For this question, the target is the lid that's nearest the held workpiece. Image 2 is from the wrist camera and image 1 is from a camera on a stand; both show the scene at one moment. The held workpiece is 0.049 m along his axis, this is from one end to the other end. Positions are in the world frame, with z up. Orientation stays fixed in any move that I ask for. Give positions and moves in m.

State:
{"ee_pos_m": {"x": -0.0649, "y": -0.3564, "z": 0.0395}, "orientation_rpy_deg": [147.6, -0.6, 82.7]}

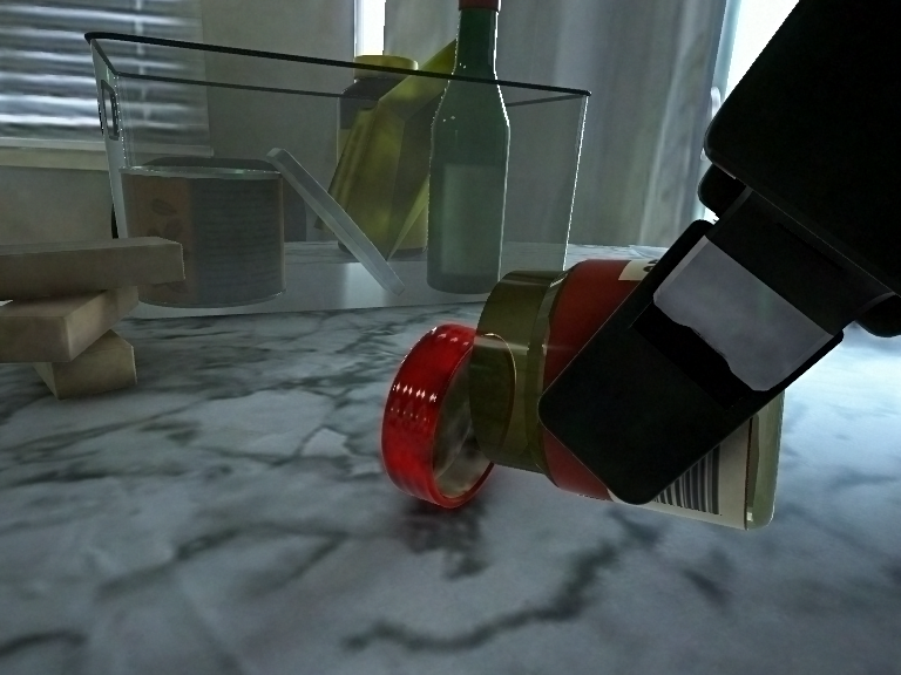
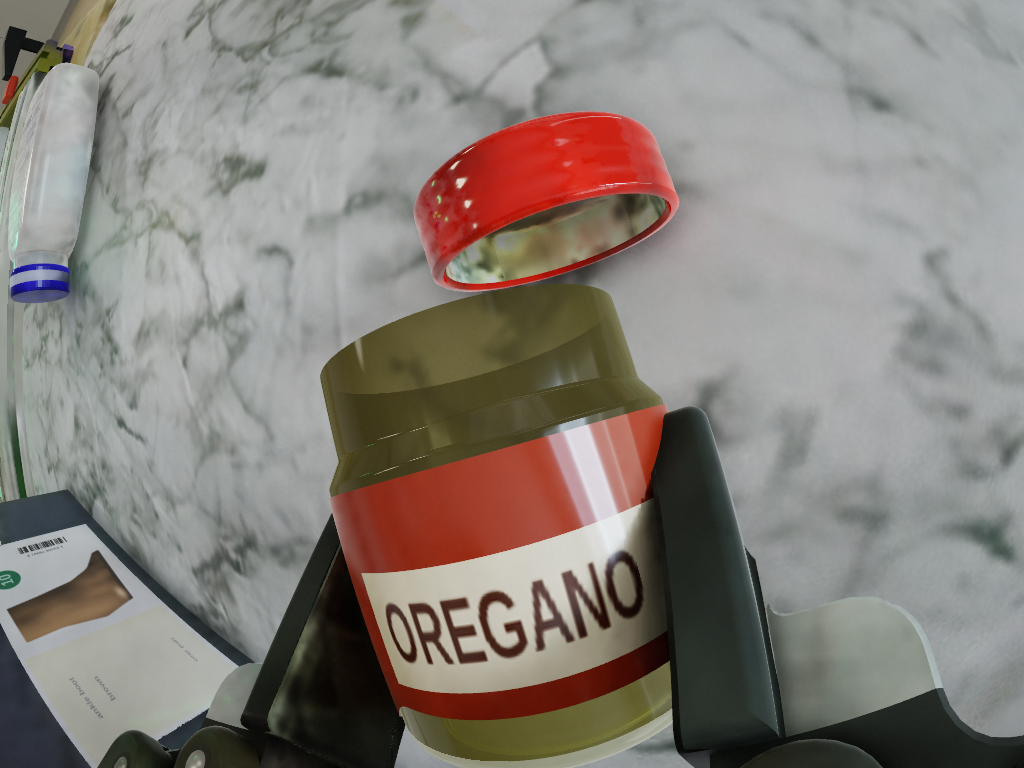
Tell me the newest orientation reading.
[147.6, -0.6, 82.7]
